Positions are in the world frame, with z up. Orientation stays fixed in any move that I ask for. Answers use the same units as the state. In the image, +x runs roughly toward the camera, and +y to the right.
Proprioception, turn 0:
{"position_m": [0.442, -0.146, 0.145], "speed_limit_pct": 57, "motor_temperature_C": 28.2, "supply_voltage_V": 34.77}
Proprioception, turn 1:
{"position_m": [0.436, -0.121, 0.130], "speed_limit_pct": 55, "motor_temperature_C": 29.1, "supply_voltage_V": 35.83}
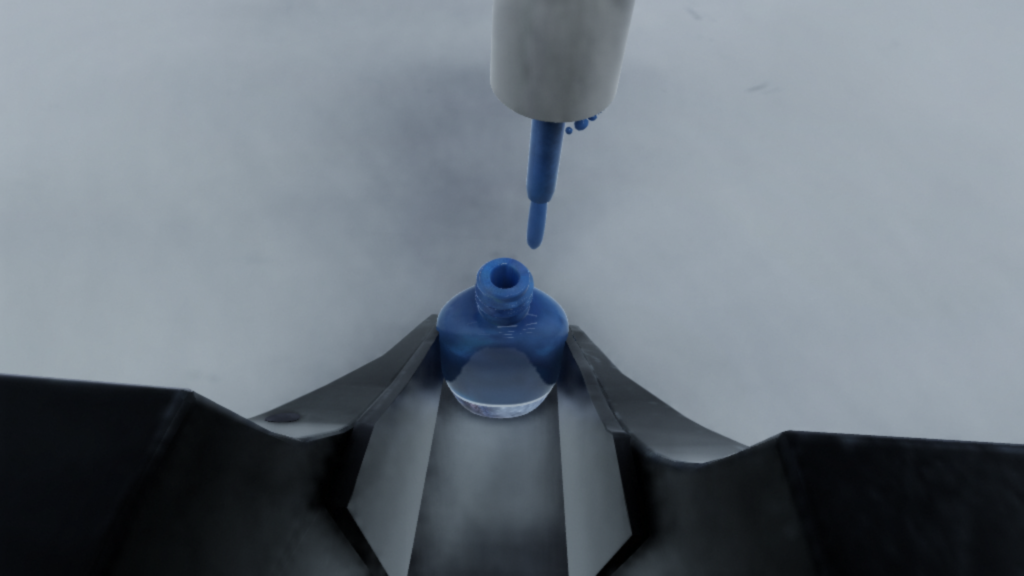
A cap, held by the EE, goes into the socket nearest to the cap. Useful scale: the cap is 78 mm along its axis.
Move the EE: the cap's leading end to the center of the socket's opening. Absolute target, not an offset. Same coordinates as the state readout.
[0.431, -0.126, 0.114]

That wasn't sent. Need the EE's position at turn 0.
[0.442, -0.146, 0.145]
